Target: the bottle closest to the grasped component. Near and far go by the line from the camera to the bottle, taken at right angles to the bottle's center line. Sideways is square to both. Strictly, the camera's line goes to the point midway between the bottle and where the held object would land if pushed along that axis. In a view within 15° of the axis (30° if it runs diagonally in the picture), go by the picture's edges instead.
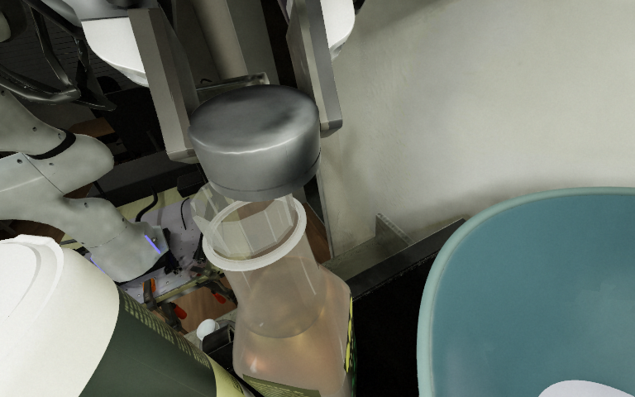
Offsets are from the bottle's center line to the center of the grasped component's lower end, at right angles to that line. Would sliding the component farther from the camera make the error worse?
Yes
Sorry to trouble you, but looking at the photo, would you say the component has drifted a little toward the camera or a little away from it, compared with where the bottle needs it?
away
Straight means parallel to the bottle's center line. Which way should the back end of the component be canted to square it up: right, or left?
It should be canted left.
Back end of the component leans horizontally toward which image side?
Right
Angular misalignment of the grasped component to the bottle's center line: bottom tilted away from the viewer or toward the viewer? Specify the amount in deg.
away, 11°
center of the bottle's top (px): (239, 190)
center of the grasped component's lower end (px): (265, 160)
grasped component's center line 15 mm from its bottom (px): (256, 120)
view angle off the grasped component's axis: 53°
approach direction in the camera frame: [0.14, 0.77, 0.62]
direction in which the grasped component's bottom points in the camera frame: [0.01, 0.67, 0.74]
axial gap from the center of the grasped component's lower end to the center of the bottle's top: 6 mm
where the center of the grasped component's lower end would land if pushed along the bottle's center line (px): (270, 174)
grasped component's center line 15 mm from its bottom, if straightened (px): (251, 117)
